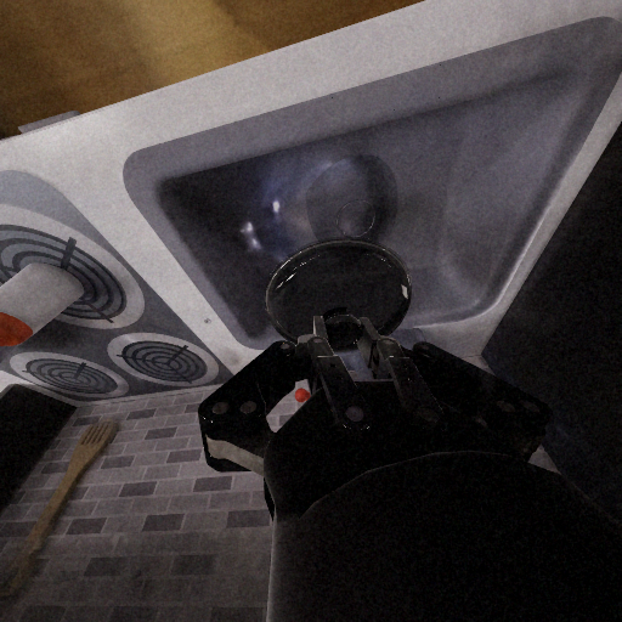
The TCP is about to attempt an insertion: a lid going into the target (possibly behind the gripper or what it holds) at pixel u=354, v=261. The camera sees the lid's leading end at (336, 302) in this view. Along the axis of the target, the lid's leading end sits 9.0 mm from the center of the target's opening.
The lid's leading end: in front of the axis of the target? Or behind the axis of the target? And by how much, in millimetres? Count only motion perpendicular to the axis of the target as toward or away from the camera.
Behind, 29 mm
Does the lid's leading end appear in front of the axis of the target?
No
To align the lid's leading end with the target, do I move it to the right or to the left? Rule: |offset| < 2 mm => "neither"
Right
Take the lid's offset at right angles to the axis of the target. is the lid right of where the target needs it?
no
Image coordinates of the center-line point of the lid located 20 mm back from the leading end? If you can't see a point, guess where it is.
(339, 320)
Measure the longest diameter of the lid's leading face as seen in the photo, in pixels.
147 px
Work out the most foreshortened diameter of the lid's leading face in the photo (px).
108 px
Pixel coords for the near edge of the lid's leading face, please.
(319, 238)
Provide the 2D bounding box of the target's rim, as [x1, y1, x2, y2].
[146, 61, 597, 344]
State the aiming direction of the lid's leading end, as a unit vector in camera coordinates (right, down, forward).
[-0.03, -0.71, 0.70]
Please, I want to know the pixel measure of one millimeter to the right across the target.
1.3
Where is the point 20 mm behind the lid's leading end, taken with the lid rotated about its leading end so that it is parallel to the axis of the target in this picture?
(339, 319)
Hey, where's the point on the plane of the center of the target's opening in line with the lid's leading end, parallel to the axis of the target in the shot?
(335, 295)
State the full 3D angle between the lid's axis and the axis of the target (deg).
0°
